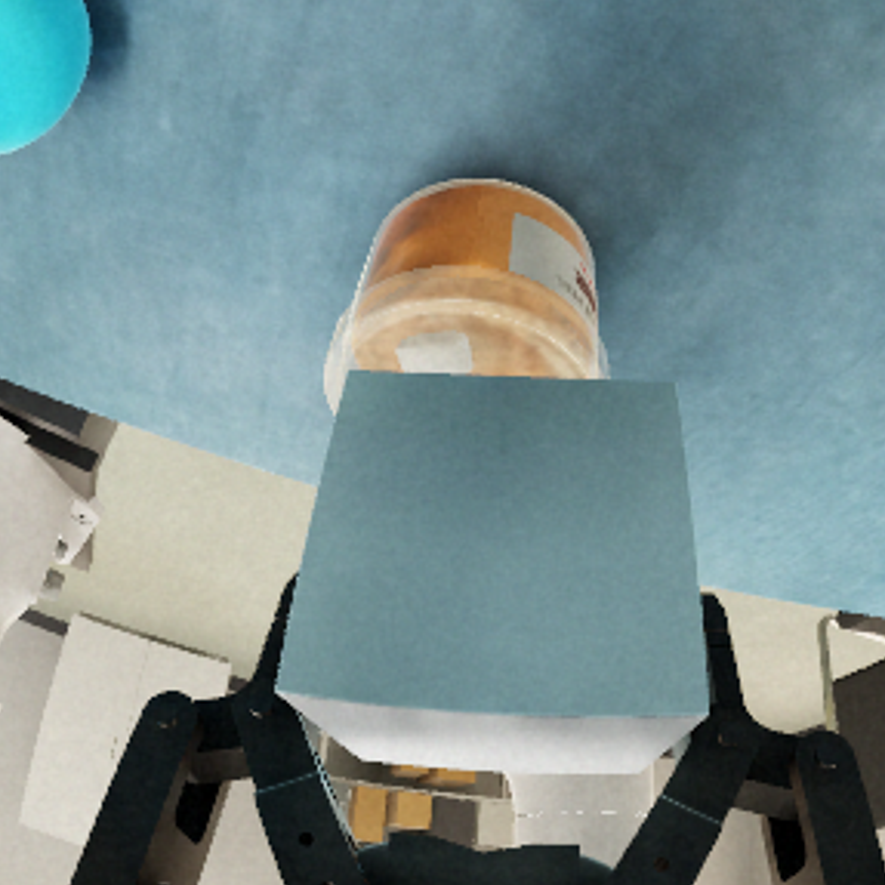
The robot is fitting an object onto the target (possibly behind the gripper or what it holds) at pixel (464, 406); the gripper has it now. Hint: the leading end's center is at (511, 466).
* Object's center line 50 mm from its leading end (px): (499, 661)
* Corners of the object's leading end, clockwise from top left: (347, 368), (677, 381), (631, 535), (393, 525)
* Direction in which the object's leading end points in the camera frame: [0.03, -0.76, 0.65]
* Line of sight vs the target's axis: 52°
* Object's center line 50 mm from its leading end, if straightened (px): (499, 661)
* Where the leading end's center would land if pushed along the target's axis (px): (517, 371)
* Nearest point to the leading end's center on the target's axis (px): (453, 497)
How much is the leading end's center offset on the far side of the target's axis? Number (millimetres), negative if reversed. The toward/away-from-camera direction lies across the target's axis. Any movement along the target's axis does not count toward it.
-17.5
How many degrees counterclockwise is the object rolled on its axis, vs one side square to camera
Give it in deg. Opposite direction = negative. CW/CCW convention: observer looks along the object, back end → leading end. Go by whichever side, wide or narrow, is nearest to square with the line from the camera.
+2
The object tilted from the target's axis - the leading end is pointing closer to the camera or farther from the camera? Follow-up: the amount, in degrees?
Closer, 1°
